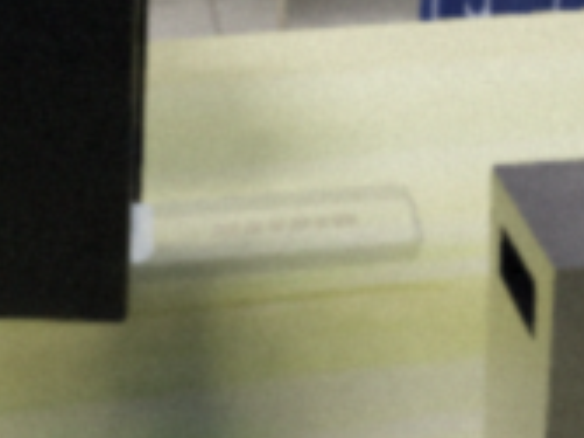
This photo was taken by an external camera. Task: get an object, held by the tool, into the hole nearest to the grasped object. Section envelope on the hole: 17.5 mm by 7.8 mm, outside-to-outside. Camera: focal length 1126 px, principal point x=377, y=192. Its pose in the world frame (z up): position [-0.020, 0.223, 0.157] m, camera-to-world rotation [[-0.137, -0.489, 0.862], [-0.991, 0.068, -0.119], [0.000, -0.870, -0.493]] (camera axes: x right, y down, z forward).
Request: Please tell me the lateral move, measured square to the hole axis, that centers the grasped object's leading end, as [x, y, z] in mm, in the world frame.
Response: [-5.4, 0.0, -6.7]
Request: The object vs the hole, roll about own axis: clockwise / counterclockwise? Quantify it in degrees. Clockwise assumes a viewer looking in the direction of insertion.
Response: clockwise, 13°
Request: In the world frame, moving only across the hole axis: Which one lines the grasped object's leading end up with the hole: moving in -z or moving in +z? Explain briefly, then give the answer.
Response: Move down in the image ≈ 8.5 mm, along [-0.54, 0.00, -0.84]
Move away from the camera ≈ -0.9 mm, along [0.84, 0.00, -0.54]
z: 8.5 × -0.84 + -0.9 × -0.54 = -6.7 mm
So: -z
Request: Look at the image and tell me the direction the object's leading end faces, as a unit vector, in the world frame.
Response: [0.00, -1.00, 0.01]
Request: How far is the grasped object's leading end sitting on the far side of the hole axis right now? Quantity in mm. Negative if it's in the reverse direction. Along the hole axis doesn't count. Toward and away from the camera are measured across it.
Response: 0.9
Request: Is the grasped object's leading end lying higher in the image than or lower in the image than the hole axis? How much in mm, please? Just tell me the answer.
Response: higher, 8.5 mm
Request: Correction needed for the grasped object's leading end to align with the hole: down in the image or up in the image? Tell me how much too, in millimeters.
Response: down, 8.5 mm
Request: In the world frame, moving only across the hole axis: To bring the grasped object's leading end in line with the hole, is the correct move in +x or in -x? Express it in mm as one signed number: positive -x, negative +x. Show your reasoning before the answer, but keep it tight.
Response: Move down in the image ≈ 8.5 mm, along [-0.54, 0.00, -0.84]
Move away from the camera ≈ -0.9 mm, along [0.84, 0.00, -0.54]
x: 8.5 × -0.54 + -0.9 × 0.84 = -5.3 mm
So: 5.3
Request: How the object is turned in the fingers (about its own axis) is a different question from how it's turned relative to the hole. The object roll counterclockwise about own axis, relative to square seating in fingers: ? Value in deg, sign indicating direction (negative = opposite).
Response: -14
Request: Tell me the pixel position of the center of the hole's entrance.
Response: x=516, y=279
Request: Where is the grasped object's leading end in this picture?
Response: x=416, y=218
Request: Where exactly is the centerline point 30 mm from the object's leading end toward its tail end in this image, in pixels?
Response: x=174, y=238
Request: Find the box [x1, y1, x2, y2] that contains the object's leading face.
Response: [408, 181, 424, 258]
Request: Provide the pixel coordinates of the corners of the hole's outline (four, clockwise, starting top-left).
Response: x=501, y=222, x=536, y=284, x=533, y=341, x=499, y=275
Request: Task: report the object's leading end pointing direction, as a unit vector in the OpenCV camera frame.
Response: [0.99, -0.08, 0.11]
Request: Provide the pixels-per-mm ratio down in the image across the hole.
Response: 8.0
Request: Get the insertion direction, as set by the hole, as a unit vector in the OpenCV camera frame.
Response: [0.99, -0.07, 0.12]
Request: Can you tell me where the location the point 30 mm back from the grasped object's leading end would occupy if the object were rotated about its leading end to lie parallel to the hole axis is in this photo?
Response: x=174, y=236
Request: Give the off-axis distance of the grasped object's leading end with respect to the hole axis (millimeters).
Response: 8.5 mm
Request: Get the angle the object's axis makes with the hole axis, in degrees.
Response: 1°
